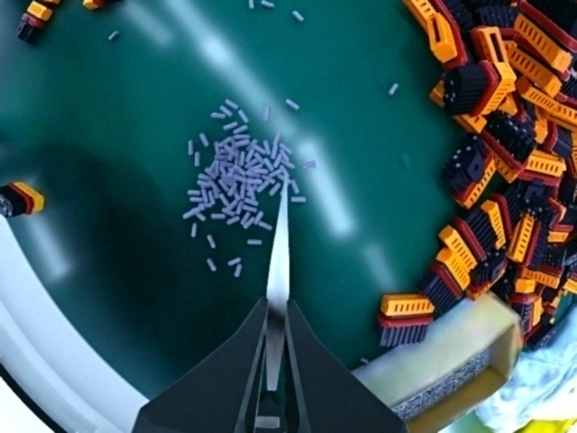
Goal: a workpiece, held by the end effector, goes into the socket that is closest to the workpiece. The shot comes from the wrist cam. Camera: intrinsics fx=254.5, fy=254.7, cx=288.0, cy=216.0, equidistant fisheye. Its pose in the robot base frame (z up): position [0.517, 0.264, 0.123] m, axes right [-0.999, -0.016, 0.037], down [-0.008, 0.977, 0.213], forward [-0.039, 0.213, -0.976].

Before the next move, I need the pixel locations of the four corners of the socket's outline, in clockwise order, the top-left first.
x=257, y=416, x=277, y=417, x=277, y=427, x=256, y=426
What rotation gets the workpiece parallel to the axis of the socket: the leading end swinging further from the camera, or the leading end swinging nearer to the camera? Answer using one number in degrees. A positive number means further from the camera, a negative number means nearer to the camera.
-5
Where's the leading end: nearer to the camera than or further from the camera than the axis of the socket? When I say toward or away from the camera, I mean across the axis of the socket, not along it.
further
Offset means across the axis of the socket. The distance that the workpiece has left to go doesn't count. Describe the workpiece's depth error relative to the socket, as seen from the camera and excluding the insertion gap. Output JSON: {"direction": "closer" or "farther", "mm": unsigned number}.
{"direction": "farther", "mm": 4}
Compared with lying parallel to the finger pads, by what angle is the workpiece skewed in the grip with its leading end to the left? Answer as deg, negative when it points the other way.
0
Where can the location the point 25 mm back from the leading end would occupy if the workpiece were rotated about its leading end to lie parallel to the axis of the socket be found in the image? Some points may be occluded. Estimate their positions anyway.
x=270, y=361
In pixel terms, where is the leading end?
x=271, y=389
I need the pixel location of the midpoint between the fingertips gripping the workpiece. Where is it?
x=276, y=308
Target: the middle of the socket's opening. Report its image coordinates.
x=267, y=422
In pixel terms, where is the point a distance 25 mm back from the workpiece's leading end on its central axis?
x=273, y=364
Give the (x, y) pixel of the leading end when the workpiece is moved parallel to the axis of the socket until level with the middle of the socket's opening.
x=272, y=417
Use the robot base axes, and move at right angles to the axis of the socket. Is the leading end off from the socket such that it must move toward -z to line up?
no
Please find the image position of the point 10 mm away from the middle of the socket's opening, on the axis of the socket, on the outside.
x=266, y=414
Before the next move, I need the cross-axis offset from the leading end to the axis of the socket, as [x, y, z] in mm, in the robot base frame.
[3.5, 0.0, 4.5]
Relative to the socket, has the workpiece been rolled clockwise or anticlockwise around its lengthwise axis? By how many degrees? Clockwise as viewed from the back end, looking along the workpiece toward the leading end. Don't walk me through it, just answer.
0 deg
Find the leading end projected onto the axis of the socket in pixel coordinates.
x=265, y=395
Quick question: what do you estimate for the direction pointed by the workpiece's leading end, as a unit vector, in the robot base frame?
[0.05, 0.99, -0.09]
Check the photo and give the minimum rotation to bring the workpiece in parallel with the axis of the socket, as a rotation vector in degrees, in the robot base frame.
[5, 0, 3]
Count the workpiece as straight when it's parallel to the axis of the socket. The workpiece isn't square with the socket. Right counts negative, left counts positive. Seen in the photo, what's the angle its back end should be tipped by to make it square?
3°
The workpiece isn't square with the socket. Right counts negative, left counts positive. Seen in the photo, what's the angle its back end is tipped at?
-3°
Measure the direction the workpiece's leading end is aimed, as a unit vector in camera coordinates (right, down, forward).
[-0.07, 0.95, 0.30]
